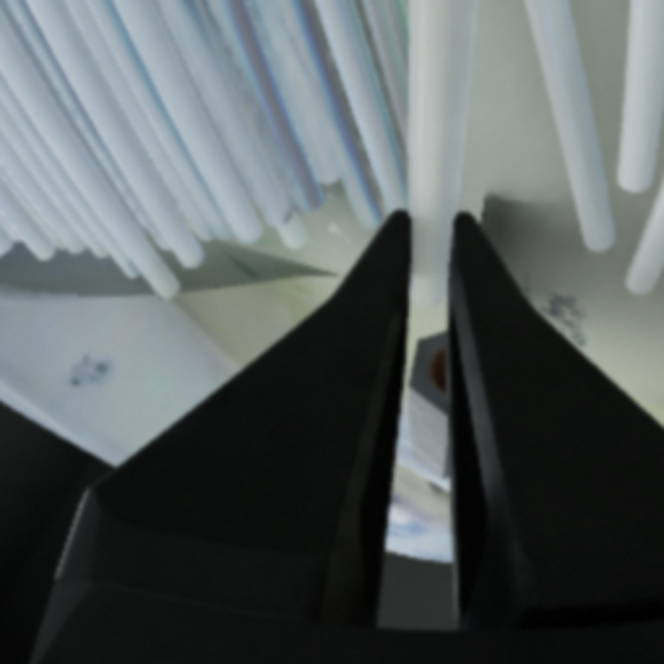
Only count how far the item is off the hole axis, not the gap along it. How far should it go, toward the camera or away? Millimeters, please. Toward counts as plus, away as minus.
+5.5 mm
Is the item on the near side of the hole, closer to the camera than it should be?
No
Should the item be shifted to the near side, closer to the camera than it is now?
Yes
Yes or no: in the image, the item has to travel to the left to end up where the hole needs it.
No
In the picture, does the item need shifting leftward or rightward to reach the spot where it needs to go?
It needs shifting rightward.
